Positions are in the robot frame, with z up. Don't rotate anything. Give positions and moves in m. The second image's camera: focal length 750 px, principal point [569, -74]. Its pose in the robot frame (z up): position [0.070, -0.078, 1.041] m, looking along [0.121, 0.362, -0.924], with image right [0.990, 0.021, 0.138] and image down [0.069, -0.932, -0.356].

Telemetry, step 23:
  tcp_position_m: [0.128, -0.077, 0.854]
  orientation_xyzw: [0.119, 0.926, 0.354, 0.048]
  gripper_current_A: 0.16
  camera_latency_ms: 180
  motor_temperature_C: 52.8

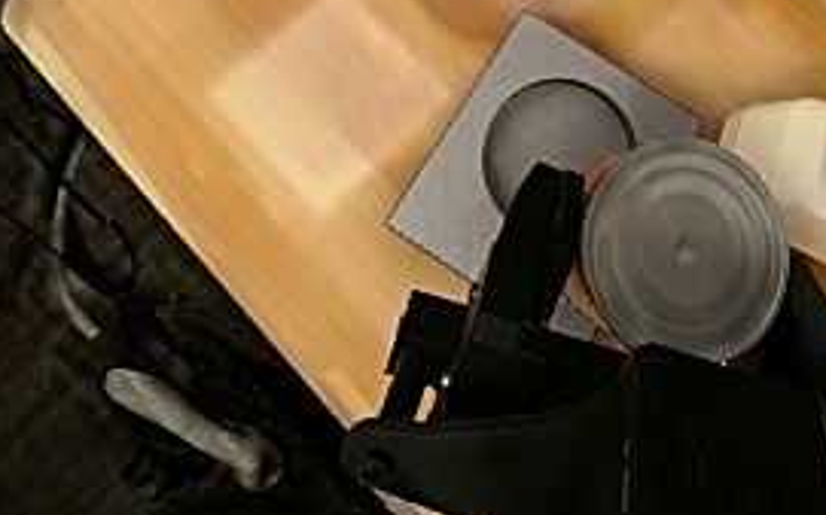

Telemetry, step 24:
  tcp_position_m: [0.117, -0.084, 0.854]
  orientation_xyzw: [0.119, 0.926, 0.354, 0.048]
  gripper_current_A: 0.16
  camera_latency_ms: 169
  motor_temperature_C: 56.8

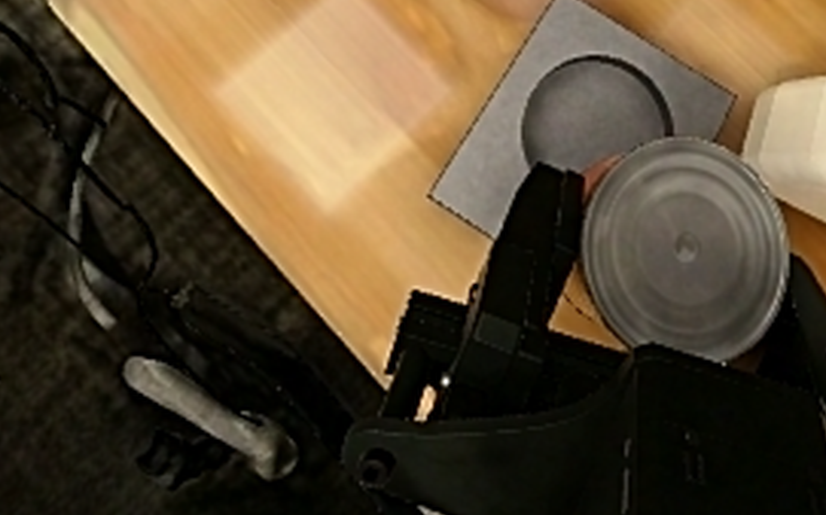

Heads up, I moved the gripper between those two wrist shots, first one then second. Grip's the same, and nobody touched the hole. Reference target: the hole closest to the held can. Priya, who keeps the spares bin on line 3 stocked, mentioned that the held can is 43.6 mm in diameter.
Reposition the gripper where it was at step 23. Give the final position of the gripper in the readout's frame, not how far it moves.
[0.128, -0.077, 0.854]
